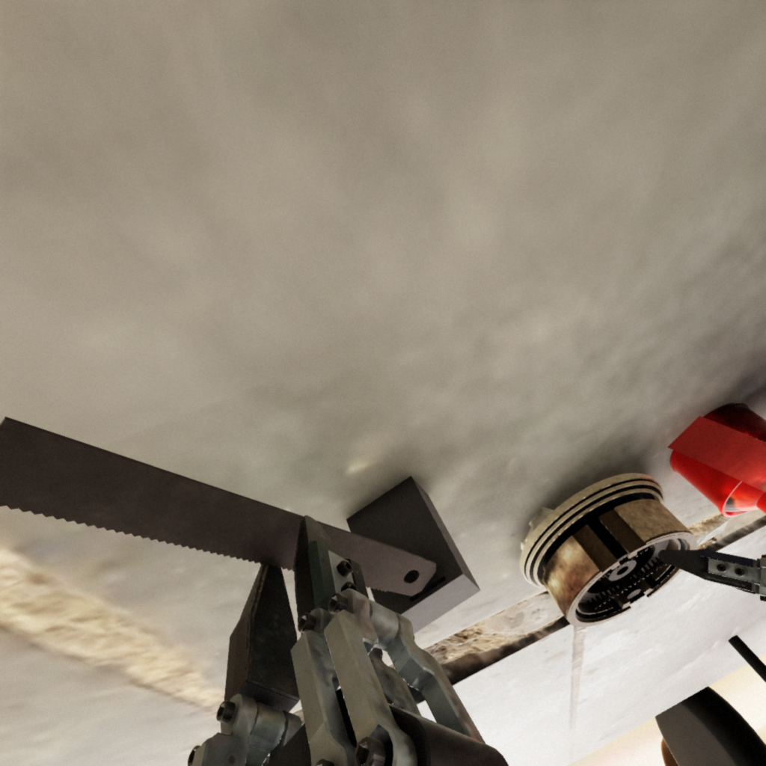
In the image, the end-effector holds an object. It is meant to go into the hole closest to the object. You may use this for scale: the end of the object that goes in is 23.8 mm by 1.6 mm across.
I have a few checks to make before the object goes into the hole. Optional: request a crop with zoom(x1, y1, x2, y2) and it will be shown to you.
zoom(330, 500, 490, 660)
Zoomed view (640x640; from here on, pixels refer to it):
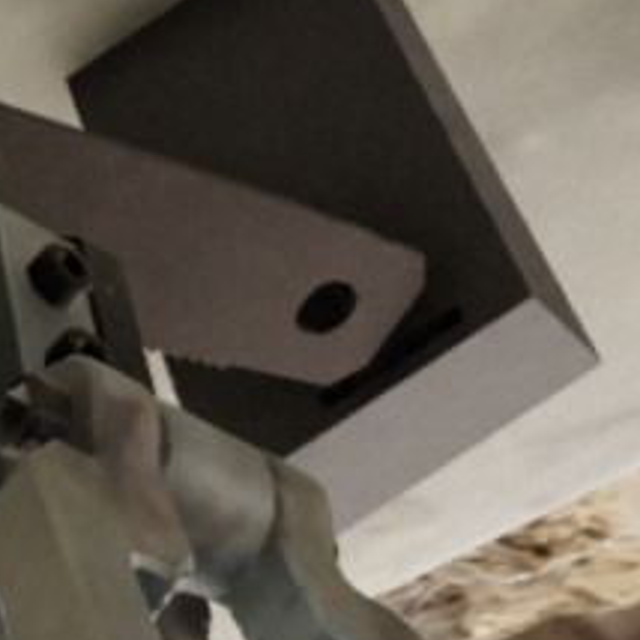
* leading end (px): (391,322)
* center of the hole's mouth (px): (389,358)
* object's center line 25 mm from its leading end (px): (290,294)
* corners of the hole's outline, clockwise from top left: (315,396), (456,304), (464,319), (322,412)
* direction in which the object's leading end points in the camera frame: [0.61, 0.43, 0.66]
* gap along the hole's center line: 4.7 mm
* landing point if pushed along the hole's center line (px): (404,332)
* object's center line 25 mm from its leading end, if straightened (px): (317,261)
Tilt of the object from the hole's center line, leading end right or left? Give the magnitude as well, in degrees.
10 deg right
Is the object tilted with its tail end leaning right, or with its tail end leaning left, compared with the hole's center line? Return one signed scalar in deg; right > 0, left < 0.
-10
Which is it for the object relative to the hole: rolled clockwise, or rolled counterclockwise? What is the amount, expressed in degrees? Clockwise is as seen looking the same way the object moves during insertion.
14 deg counterclockwise
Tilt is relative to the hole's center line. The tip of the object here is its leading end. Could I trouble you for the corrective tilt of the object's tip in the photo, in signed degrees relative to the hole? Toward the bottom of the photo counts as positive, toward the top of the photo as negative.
+8°
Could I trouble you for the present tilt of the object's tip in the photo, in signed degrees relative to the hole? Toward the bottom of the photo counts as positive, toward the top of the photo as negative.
-8°
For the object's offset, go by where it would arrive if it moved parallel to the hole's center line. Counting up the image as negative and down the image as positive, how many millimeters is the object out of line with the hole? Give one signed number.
-3.2 mm
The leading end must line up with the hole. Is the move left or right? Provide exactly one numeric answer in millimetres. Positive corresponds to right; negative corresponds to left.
-2.6
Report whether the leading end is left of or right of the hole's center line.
right
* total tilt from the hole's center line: 13 deg
